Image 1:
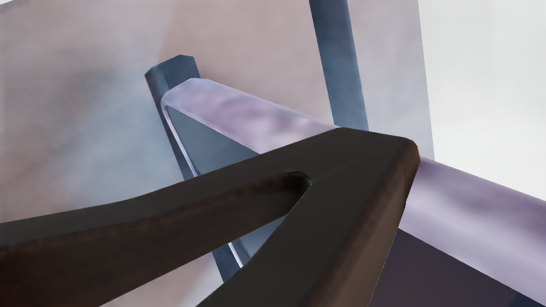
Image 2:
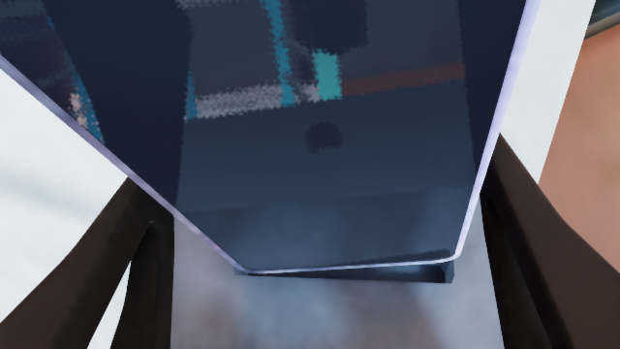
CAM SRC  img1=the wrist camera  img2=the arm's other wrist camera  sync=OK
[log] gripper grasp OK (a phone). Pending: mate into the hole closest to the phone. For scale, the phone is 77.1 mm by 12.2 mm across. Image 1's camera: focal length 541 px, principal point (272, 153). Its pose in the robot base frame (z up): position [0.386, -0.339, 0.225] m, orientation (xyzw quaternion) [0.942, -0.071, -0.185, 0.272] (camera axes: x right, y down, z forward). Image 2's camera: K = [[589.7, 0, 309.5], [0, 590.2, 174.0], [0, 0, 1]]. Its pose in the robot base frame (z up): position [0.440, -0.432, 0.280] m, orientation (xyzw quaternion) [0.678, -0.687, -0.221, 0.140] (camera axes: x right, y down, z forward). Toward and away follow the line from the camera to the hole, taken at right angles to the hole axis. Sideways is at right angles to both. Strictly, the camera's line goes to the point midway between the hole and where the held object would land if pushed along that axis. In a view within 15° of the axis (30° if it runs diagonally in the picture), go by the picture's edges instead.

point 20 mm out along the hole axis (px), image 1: (248, 208)
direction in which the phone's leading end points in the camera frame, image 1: [-0.51, -0.26, 0.82]
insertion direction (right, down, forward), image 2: [0.10, 0.43, 0.90]
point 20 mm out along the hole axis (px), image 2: (338, 241)
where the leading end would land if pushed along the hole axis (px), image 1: (216, 189)
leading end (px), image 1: (224, 194)
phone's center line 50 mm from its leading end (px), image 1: (326, 269)
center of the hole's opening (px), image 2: (341, 259)
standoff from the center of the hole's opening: 5 mm
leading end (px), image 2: (348, 253)
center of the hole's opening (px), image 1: (211, 184)
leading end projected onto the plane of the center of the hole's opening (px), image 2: (348, 257)
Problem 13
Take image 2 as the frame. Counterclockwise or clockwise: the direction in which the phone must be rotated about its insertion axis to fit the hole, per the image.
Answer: clockwise
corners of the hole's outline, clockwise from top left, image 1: (142, 71), (191, 49), (263, 270), (228, 294)
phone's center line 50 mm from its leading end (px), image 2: (330, 208)
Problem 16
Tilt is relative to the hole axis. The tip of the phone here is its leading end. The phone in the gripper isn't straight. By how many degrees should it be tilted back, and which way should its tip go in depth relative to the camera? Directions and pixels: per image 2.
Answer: 3°, tip toward the camera
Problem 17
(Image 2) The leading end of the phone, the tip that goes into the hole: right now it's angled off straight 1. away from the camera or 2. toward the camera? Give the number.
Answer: 1
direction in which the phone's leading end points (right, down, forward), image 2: [0.15, 0.37, 0.92]
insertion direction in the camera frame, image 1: [-0.58, -0.28, 0.77]
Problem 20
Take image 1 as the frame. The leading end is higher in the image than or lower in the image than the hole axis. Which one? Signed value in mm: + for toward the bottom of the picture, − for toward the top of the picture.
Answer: 0
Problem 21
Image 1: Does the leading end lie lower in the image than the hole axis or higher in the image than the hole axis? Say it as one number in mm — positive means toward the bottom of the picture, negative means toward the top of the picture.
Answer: 0
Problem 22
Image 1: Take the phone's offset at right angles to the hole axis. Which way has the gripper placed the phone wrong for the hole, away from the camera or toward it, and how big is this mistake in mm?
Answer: Away from the camera, 3 mm.
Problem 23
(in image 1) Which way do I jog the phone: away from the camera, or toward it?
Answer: toward
